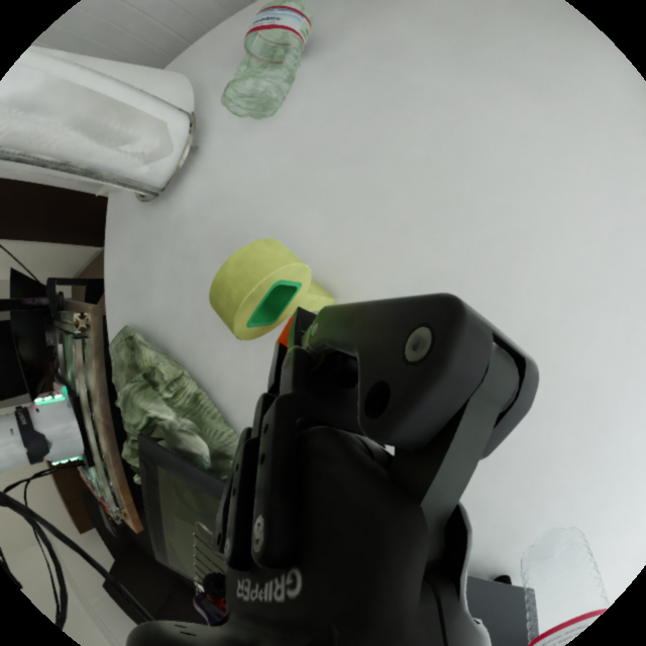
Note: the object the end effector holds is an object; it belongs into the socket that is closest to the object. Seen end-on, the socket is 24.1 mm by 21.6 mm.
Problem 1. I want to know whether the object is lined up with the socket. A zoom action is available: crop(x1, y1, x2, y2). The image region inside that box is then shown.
crop(230, 260, 340, 370)
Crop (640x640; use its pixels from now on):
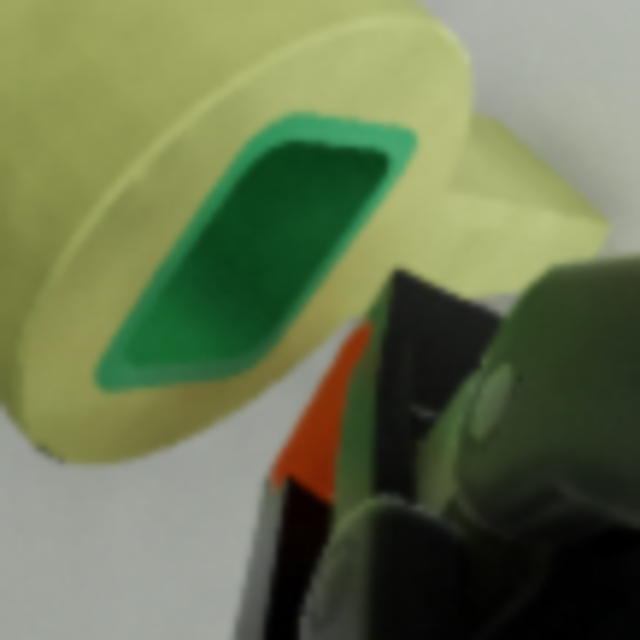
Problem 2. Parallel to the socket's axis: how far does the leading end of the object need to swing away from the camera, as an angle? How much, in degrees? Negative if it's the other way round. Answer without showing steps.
11
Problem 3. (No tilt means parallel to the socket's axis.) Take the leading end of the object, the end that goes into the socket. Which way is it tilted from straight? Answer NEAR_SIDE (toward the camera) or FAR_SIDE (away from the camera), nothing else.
NEAR_SIDE
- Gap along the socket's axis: 10.1 mm
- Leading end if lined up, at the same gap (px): (337, 337)
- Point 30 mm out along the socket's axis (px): (503, 507)
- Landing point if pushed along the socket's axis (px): (261, 300)
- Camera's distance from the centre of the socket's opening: 13.7 cm
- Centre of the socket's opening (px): (260, 257)
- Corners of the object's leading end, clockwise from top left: (346, 325), (416, 271), (326, 423), (252, 488)
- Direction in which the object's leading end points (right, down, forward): [-0.82, -0.57, 0.06]
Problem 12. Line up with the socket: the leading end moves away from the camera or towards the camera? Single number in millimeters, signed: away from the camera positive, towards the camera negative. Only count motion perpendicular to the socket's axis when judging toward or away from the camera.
-6.6
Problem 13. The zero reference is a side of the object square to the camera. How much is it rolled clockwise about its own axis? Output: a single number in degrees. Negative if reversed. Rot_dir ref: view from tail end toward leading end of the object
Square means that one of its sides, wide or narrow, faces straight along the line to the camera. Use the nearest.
-30
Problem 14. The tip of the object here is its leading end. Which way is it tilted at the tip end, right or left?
left
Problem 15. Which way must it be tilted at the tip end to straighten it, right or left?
right
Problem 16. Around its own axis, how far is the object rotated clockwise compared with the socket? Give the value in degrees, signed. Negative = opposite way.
-8
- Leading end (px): (335, 378)
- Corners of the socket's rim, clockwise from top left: (266, 137), (404, 152), (256, 356), (107, 370)
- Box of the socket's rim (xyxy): [107, 137, 404, 370]
